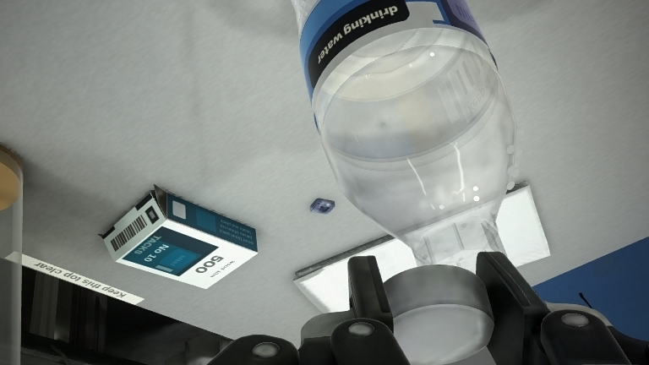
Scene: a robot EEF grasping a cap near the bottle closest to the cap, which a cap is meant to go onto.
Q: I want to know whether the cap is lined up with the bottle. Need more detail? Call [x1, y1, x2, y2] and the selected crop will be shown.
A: [270, 85, 550, 365]
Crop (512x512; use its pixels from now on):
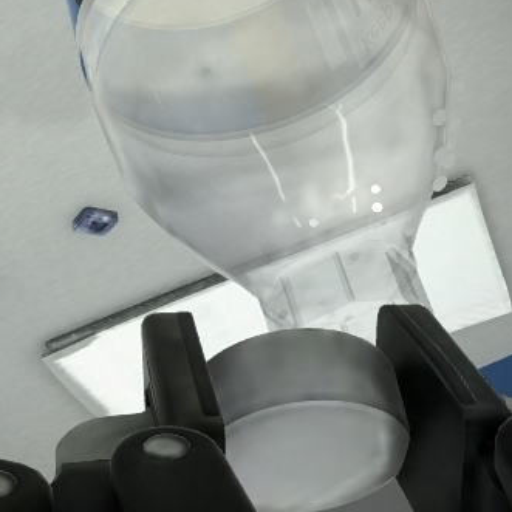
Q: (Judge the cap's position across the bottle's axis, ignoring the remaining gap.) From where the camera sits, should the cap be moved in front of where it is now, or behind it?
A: behind
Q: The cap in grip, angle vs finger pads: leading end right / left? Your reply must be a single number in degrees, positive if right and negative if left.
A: 0
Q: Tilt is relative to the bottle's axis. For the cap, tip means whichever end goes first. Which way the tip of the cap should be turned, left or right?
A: It should be turned to the left.
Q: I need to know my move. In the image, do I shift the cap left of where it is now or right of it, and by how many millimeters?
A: Right of it, 11.5 mm
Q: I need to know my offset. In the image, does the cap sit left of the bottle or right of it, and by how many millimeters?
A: Left of it, 11.5 mm
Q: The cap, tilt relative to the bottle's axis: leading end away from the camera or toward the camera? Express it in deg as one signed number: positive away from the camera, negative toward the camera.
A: 9
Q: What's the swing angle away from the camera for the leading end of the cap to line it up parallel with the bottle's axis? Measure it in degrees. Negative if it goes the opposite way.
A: -9
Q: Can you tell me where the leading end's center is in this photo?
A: [288, 388]
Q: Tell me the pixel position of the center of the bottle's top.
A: [355, 335]
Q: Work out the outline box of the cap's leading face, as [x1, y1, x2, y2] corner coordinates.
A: [184, 324, 394, 444]
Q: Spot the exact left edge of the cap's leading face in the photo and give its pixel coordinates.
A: [187, 410]
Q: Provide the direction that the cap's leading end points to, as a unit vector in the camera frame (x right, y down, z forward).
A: [-0.05, -0.71, 0.70]
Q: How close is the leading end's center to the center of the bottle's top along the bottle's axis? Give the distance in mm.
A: 9.1 mm
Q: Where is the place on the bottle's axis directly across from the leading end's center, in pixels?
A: [374, 390]
